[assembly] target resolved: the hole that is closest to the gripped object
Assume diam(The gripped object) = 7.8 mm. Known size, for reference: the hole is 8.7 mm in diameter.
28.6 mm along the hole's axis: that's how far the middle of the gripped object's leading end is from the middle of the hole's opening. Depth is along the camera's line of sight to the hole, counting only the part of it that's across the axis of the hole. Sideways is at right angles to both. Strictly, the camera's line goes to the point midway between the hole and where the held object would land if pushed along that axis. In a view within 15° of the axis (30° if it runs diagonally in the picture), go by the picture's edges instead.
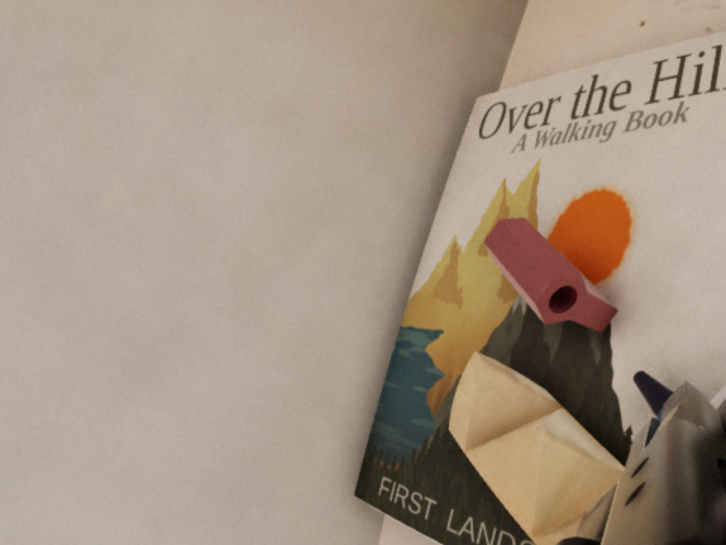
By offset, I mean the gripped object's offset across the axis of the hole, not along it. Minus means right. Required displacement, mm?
0.7 mm
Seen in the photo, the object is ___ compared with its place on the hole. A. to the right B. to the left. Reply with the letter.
A
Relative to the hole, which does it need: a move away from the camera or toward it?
toward
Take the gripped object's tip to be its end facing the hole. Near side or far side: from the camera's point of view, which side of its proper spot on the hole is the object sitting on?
Far side
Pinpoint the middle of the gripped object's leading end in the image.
[637, 375]
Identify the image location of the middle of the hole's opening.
[563, 299]
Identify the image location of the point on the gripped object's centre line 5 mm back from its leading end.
[649, 388]
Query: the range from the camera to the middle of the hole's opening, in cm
16.8 cm
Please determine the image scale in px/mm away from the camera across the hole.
2.6
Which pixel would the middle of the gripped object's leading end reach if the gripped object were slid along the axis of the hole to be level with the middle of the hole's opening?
[578, 312]
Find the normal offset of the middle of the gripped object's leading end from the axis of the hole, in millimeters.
7.9
